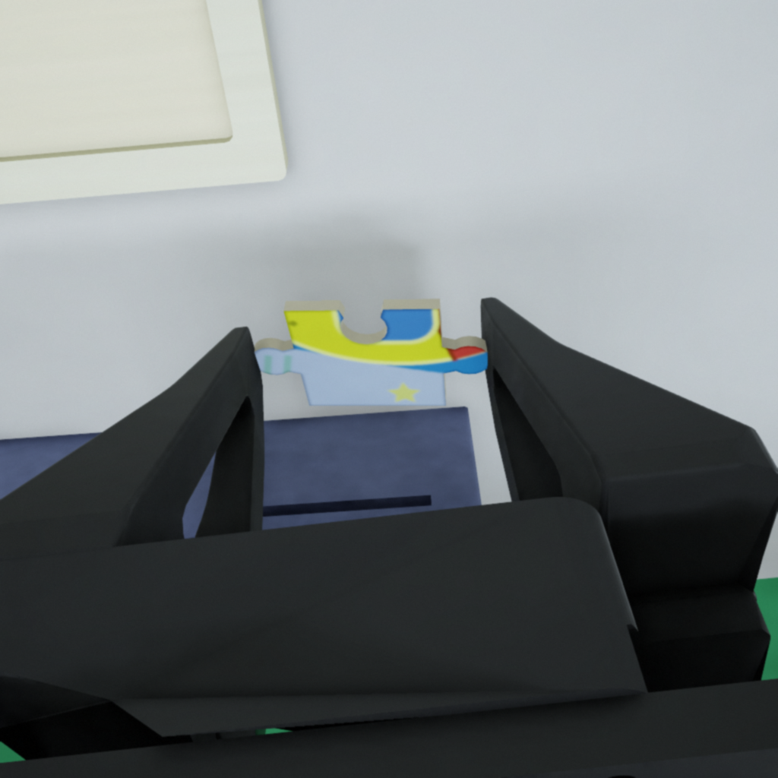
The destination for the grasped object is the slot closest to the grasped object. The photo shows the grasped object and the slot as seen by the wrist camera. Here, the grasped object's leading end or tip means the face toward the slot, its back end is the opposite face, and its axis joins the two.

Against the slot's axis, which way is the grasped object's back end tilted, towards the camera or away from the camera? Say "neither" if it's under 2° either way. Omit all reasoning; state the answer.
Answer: Towards
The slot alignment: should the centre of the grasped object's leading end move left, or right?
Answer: Left
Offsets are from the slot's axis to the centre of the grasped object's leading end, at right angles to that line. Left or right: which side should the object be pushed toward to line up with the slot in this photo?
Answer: left
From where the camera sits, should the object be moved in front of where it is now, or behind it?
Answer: behind
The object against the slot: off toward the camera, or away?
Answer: toward the camera
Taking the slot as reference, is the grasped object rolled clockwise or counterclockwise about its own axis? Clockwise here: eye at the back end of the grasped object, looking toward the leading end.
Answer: Clockwise
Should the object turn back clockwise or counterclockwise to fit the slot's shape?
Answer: counterclockwise
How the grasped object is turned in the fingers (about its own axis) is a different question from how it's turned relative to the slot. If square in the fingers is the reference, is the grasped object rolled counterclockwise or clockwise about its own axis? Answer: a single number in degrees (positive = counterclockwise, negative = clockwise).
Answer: -9
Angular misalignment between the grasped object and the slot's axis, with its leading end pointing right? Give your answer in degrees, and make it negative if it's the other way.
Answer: 3
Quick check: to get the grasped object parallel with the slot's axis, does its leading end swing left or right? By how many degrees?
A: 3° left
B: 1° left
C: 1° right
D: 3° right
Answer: A
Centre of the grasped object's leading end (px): (377,400)
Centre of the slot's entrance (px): (328,507)
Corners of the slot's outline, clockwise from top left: (228,508), (430,495), (431,505), (226,519)
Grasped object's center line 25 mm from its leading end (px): (363,317)
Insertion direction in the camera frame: [0.08, 0.78, 0.62]
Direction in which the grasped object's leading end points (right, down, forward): [0.09, 0.63, 0.77]
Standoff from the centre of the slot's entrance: 31.5 mm
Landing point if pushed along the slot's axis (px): (389,504)
